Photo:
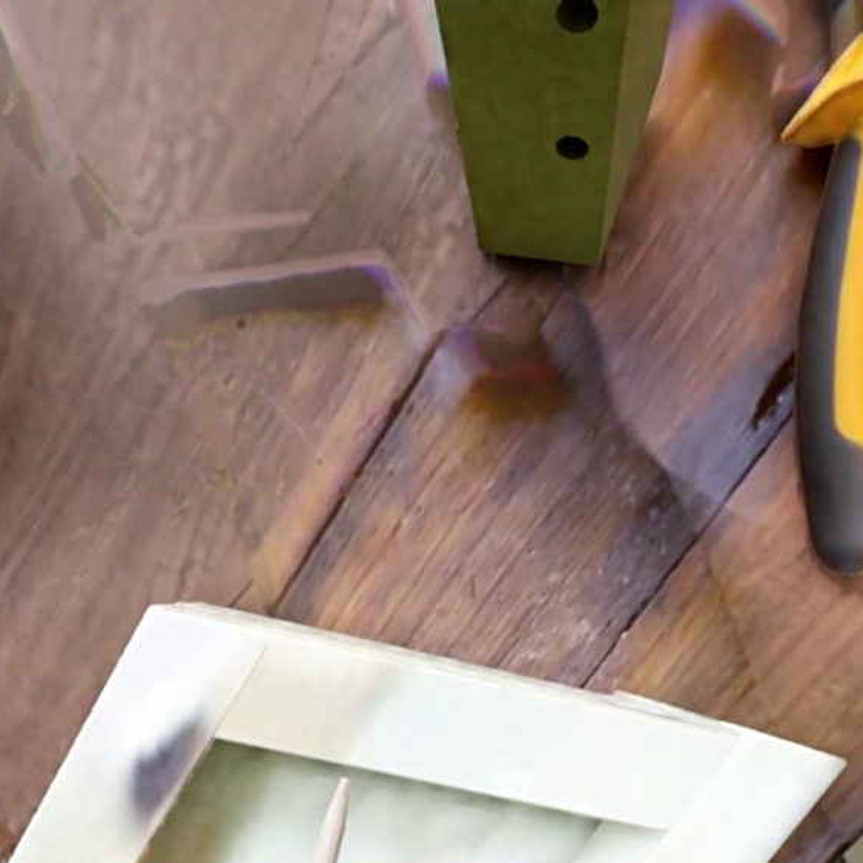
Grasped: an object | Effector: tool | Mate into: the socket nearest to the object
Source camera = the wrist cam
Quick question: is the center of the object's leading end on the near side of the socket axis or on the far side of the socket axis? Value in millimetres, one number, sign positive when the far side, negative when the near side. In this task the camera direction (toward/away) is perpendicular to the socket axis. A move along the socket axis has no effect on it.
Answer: +0.2

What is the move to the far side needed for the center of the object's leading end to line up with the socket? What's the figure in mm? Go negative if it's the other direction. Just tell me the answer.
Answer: -0.2

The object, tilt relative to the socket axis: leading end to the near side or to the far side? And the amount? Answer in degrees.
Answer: far side, 12 deg

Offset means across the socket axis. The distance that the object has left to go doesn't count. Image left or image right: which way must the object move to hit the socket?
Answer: Image right

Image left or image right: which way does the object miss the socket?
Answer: Image left

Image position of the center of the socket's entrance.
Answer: (577, 15)

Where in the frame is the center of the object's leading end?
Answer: (346, 778)

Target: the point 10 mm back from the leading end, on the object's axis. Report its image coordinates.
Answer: (336, 817)

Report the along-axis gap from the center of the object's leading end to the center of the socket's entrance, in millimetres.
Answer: 150.9 mm

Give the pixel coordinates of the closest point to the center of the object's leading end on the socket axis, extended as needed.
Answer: (353, 780)

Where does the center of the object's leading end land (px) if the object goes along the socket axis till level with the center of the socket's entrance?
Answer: (567, 13)
